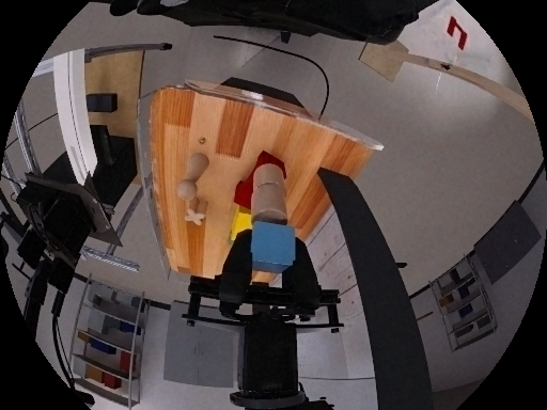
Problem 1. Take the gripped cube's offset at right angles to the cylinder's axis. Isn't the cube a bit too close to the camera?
No

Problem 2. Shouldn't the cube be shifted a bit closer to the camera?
Yes

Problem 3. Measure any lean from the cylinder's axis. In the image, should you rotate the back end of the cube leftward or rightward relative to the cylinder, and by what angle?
Rightward, 7°

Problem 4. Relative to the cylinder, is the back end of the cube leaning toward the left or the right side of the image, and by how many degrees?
Toward the left side, 7 degrees

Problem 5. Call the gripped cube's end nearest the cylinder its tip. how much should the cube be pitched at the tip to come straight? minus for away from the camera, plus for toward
-12°

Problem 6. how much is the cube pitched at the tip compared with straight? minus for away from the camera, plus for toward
+12°

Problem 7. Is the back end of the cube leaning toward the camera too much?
No
